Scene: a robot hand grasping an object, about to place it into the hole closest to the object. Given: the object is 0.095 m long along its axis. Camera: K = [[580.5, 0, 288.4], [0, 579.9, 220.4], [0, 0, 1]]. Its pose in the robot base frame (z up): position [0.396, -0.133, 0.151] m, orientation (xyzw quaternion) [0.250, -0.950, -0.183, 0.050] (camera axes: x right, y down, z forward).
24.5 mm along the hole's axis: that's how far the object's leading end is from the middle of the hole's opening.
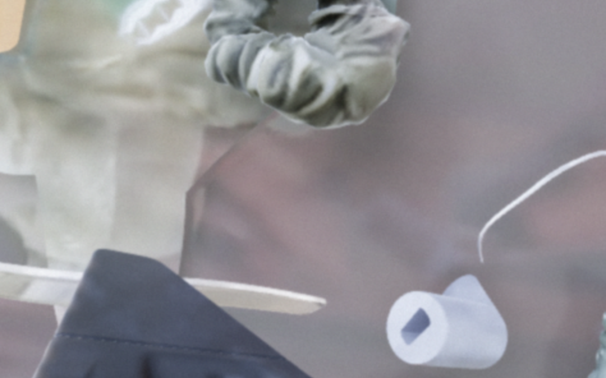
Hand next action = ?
Shift the object 1.5 mm toward the bottom of the picture and 7.1 mm toward the viewer. Then slide it straight in.

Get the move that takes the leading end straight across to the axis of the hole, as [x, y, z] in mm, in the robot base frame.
[-3.4, -2.9, 5.7]

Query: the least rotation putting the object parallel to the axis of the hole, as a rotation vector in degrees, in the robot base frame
[0, 1, -1]

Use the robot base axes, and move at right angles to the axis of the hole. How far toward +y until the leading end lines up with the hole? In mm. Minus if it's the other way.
-2.9
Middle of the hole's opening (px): [415, 327]
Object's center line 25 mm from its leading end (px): [225, 296]
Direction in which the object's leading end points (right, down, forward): [0.74, 0.18, 0.65]
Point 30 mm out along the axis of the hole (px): [324, 314]
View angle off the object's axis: 45°
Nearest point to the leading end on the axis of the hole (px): [342, 317]
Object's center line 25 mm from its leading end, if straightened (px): [225, 293]
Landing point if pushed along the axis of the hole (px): [391, 317]
